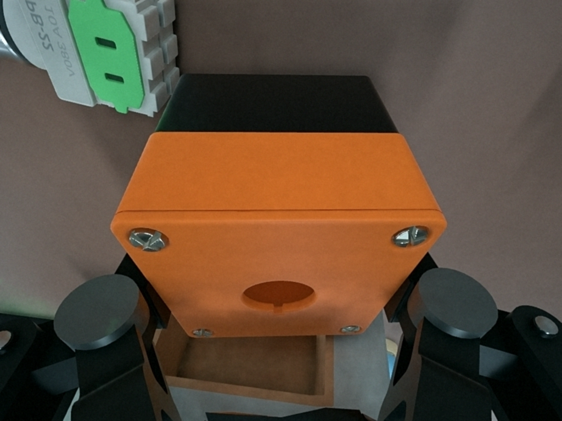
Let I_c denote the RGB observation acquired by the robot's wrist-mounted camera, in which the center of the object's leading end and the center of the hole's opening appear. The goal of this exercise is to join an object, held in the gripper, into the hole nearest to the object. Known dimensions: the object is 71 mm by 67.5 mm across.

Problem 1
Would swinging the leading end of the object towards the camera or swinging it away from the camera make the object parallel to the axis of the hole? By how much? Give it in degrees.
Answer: Towards, 2°
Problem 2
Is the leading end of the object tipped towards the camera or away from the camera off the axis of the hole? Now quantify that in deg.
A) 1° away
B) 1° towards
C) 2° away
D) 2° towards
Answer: C
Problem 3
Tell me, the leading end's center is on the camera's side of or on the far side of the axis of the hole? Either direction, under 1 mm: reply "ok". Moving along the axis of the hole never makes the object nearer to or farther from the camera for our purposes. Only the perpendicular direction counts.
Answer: Far side
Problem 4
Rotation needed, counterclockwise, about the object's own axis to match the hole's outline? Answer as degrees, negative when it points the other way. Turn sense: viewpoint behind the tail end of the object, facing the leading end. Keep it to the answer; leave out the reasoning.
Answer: -9
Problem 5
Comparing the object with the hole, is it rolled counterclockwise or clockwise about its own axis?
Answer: Counterclockwise
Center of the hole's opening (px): (249, 302)
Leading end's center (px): (275, 264)
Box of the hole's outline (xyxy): [144, 236, 327, 398]
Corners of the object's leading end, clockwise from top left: (212, 212), (336, 211), (360, 334), (191, 338)
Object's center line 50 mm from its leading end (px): (277, 193)
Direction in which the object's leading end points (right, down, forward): [-0.03, 0.64, 0.77]
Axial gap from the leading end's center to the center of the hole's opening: 10 mm
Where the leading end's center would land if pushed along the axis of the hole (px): (275, 275)
